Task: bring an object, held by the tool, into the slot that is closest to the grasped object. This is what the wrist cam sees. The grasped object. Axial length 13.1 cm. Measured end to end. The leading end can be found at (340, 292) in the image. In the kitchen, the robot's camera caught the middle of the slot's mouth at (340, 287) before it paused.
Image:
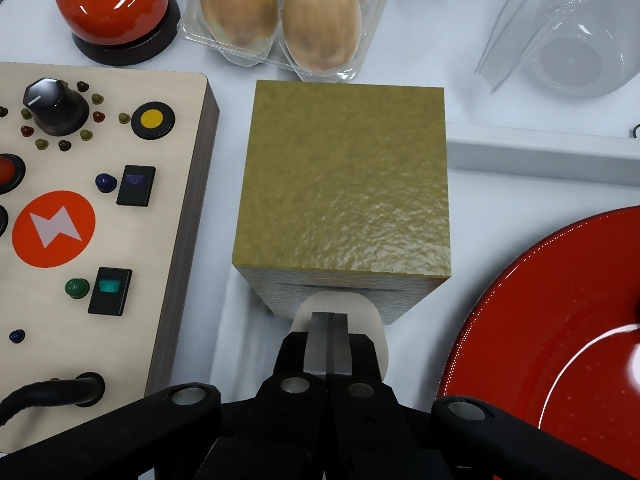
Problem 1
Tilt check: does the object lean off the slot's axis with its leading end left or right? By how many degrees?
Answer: 1° right
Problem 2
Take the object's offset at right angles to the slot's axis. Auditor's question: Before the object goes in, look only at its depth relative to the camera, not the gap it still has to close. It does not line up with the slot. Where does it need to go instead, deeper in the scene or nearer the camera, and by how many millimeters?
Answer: Nearer the camera, 5.8 mm
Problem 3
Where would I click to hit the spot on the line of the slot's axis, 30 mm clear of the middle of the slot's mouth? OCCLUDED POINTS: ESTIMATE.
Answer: (335, 391)
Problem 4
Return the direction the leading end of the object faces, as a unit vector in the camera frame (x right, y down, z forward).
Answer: [0.07, -0.94, 0.32]
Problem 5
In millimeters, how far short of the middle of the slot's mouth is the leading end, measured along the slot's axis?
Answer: 0.1 mm
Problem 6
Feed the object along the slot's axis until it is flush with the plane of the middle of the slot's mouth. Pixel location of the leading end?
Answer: (340, 291)
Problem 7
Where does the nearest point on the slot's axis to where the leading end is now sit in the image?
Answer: (340, 288)
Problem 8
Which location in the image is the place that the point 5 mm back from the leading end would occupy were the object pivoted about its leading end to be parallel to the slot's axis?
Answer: (339, 307)
